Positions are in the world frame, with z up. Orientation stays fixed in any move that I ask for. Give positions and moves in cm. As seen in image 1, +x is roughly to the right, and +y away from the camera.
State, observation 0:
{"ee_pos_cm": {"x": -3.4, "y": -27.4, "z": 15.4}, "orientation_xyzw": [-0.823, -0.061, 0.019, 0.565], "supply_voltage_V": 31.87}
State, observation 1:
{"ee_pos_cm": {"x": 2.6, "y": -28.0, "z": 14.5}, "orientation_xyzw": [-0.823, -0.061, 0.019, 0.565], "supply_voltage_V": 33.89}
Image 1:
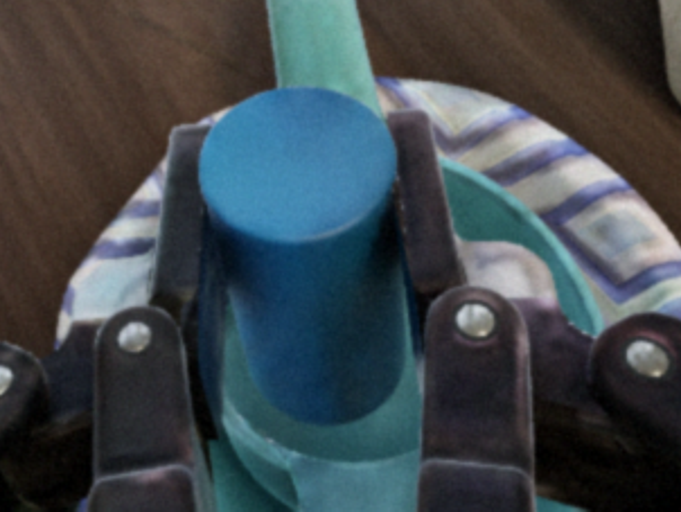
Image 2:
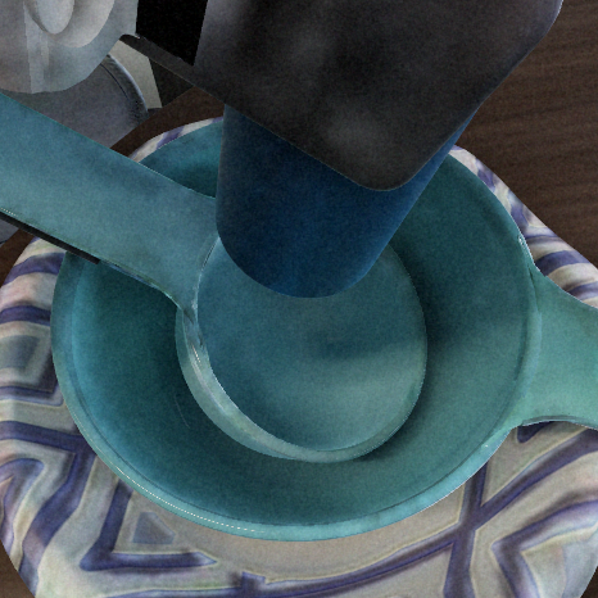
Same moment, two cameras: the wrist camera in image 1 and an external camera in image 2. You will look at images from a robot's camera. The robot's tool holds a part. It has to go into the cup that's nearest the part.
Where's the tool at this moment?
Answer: {"x": 2.6, "y": -28.0, "z": 14.5}
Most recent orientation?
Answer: [-0.823, -0.061, 0.019, 0.565]
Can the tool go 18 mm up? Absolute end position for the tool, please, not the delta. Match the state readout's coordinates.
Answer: {"x": 2.6, "y": -28.0, "z": 16.3}
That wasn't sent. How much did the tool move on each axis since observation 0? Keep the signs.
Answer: {"x": 6.0, "y": -0.6, "z": -0.9}
